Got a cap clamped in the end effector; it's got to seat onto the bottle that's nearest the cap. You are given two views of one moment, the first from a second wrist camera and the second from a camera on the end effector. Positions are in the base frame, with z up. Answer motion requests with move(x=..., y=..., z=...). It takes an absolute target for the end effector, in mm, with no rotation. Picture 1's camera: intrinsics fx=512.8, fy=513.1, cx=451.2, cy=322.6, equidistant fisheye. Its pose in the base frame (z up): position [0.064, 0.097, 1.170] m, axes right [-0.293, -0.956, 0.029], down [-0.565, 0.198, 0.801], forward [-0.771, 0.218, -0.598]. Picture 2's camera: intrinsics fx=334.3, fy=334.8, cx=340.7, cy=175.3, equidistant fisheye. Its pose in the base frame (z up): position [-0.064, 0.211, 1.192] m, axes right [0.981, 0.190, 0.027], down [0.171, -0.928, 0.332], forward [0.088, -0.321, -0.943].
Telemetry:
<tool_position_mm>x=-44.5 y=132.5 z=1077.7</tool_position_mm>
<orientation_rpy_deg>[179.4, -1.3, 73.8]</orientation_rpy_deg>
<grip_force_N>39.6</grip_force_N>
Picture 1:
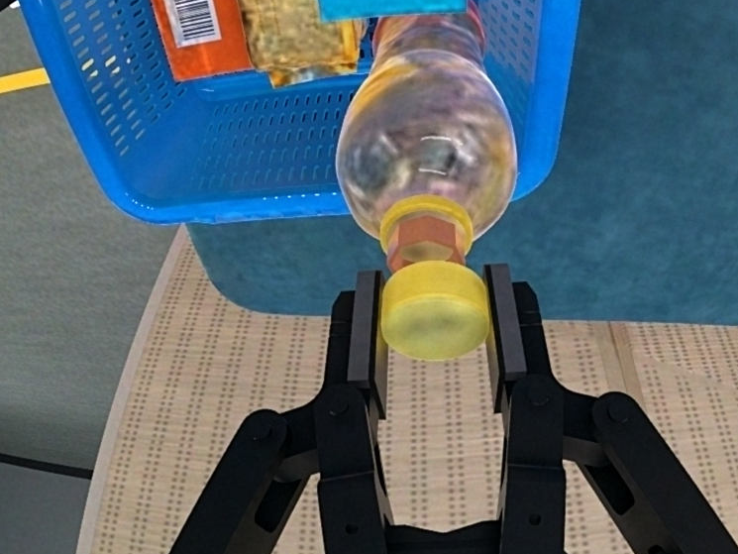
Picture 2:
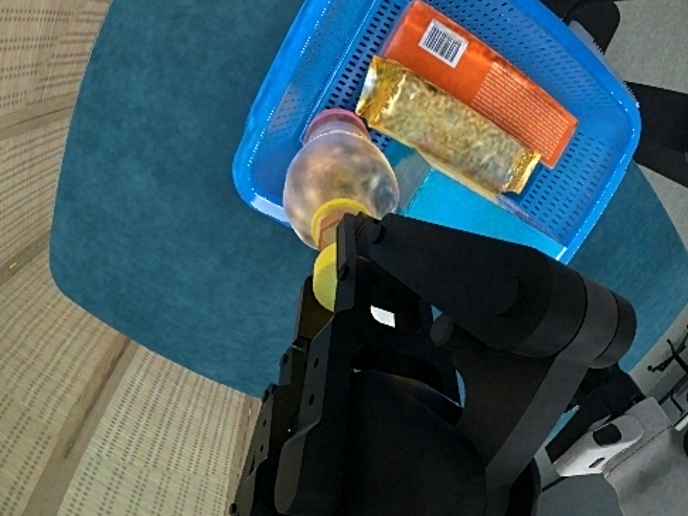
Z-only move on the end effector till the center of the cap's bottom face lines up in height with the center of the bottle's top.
move(x=-44.5, y=132.5, z=1063.1)

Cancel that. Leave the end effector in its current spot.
move(x=-44.5, y=132.5, z=1077.7)
